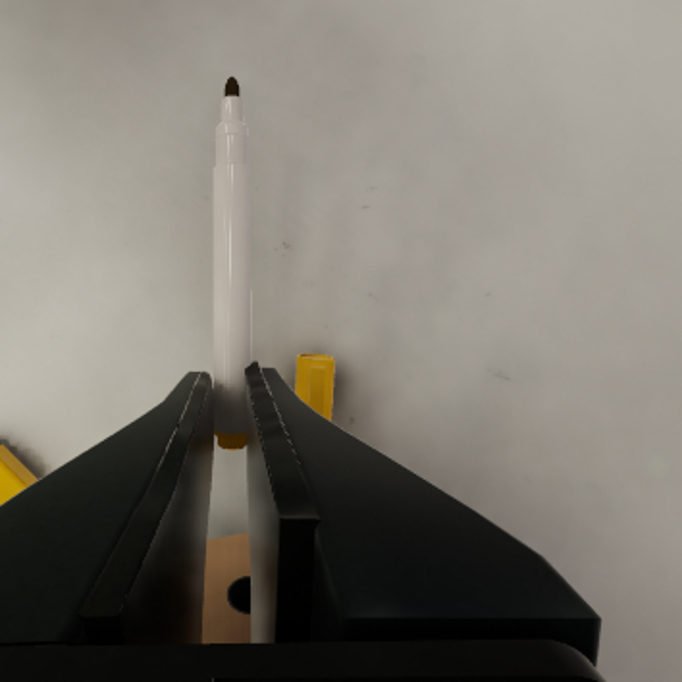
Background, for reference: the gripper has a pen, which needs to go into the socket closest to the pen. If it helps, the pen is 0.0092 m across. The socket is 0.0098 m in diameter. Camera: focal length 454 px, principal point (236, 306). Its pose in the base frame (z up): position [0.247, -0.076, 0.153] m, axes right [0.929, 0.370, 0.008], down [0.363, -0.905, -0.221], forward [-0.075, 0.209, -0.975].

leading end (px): (232, 445)
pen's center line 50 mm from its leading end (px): (232, 237)
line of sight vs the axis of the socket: 45 deg
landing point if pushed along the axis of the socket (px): (234, 567)
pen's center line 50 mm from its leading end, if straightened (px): (228, 236)
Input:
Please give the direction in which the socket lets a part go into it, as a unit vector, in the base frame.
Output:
[0.35, -0.83, -0.43]
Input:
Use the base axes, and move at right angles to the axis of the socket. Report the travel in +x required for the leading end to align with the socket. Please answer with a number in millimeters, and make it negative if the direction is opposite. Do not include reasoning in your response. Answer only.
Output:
5
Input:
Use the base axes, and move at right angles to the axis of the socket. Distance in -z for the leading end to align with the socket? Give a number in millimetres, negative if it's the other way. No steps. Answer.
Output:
-7
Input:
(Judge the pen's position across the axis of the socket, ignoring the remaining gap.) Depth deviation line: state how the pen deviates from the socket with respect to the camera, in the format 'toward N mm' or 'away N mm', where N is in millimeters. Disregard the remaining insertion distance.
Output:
away 8 mm
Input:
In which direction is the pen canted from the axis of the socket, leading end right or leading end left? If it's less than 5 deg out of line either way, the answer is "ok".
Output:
ok
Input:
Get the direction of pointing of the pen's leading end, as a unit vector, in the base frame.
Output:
[0.36, -0.90, -0.25]
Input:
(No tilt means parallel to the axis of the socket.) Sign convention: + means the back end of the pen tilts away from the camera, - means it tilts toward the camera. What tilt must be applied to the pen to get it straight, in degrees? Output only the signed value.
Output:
-11
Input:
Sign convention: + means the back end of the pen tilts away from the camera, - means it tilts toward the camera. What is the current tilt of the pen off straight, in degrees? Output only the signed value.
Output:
+11
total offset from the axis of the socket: 9 mm
